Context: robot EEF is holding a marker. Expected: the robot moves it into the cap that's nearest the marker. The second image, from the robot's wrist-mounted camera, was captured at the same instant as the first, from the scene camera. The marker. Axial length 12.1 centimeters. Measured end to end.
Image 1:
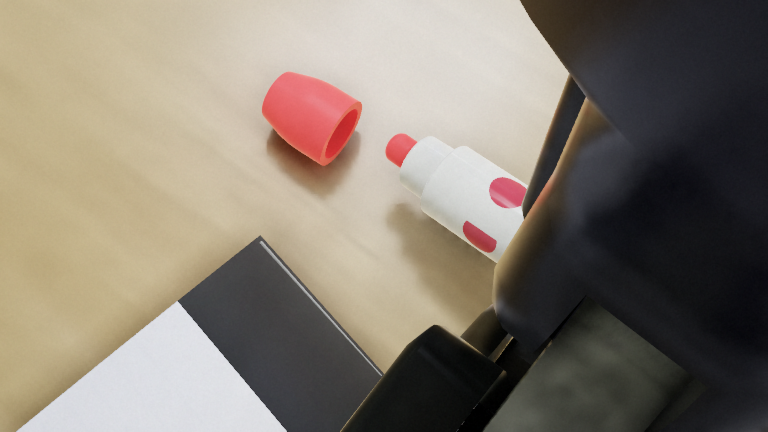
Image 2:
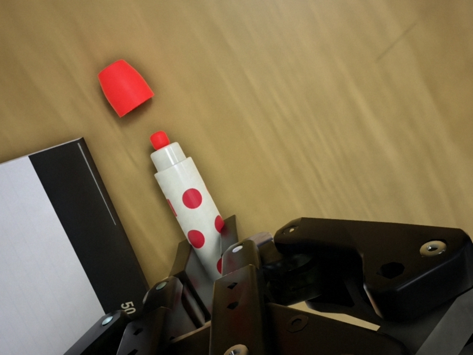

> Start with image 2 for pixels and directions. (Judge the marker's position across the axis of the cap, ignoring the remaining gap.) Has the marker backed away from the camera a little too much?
No

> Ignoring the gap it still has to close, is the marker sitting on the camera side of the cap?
Yes

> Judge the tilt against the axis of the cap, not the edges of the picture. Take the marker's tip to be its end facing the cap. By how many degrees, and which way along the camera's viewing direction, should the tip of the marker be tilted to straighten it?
10° toward the camera

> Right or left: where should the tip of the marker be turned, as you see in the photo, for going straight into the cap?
left

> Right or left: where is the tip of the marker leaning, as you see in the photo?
right

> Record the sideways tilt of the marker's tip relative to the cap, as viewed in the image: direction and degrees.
Right, 8°
